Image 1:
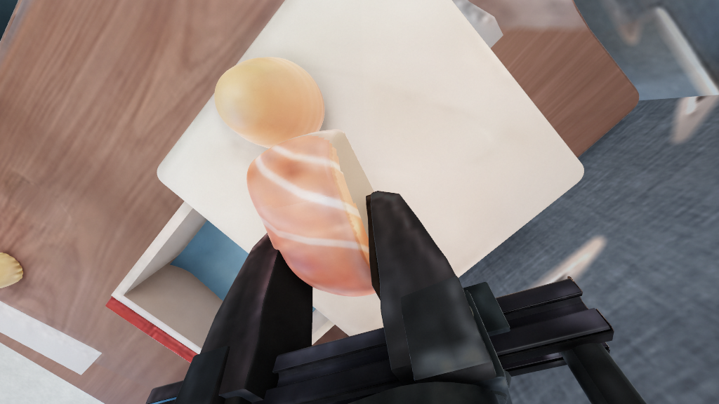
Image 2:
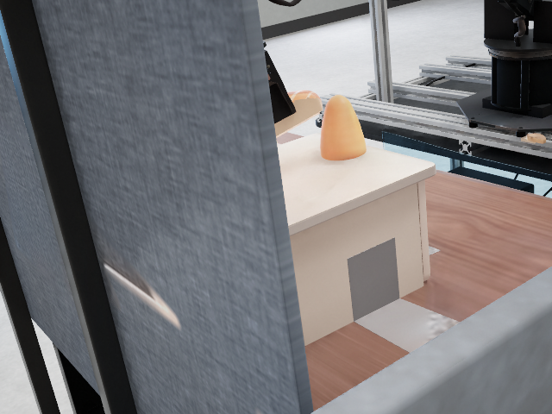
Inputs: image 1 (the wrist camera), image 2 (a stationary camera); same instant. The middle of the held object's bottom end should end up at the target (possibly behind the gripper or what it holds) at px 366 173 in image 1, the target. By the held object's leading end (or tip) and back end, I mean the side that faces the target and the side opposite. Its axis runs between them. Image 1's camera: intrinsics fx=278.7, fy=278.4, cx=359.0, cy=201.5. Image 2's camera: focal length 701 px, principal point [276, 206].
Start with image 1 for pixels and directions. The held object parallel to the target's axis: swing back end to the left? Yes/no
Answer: No

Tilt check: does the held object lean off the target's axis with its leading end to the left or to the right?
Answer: Right

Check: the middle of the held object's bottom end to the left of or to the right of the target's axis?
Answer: Left

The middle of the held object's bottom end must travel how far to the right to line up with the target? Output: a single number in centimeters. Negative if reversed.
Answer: 1.07

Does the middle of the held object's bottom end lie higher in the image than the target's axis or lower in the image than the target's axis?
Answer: Lower

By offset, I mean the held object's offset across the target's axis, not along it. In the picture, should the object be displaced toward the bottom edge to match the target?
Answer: No

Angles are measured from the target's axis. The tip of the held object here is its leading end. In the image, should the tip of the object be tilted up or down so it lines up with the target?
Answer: down

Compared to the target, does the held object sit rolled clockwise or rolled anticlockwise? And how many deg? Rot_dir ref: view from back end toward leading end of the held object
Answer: 24° clockwise
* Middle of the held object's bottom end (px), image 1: [337, 198]
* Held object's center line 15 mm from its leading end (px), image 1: [326, 228]
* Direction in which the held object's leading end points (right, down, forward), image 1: [0.17, -0.64, 0.75]
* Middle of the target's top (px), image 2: [300, 172]
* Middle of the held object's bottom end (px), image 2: [292, 128]
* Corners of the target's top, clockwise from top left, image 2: [172, 179], [317, 131], [439, 163], [275, 230]
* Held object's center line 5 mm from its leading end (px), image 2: [289, 122]
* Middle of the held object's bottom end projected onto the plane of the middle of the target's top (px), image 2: [297, 167]
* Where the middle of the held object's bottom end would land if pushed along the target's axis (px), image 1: [344, 180]

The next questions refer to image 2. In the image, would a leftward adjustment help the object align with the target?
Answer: No

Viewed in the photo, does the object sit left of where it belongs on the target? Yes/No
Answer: Yes
